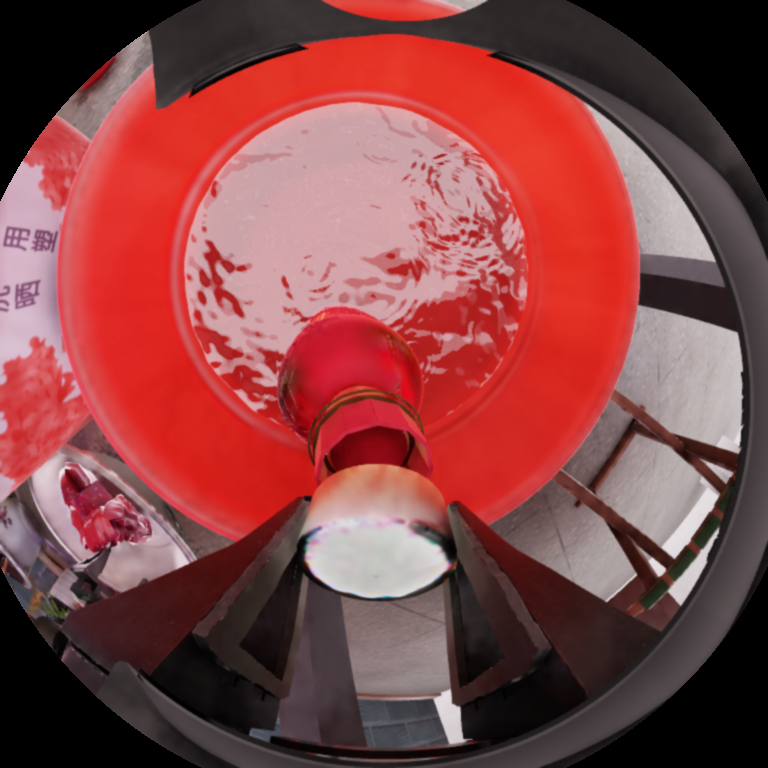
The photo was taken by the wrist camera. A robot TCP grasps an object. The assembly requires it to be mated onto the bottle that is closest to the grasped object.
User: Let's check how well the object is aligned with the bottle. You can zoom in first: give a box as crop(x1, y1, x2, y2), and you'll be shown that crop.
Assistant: crop(230, 340, 490, 600)
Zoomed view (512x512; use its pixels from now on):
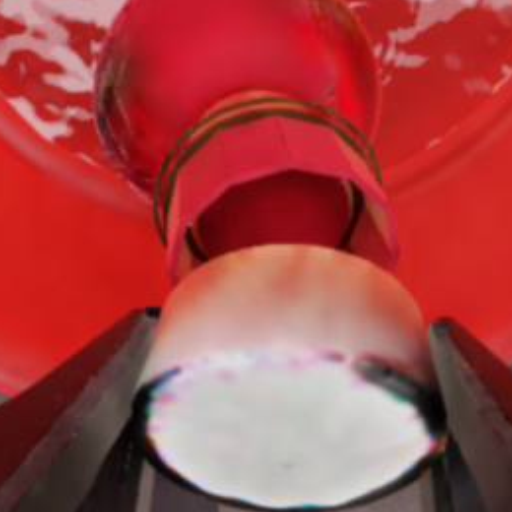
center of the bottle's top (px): (288,266)
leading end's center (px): (291,344)
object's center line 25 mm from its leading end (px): (286,466)
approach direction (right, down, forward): [-0.20, -0.34, 0.92]
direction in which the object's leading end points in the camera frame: [0.02, -0.37, 0.93]
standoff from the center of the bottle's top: 7 mm
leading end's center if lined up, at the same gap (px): (295,290)
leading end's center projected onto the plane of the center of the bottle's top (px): (285,319)

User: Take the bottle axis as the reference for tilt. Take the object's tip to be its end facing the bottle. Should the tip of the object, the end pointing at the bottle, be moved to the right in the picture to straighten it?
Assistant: No

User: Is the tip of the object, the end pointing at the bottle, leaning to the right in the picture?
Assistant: Yes

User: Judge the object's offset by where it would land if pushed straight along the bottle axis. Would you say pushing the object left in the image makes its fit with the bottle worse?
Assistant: Yes

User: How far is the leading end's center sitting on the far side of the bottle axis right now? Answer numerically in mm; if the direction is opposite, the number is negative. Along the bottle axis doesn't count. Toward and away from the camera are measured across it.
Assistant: 12

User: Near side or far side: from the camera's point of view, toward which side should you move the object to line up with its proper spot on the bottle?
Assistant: Near side
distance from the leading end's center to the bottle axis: 12 mm
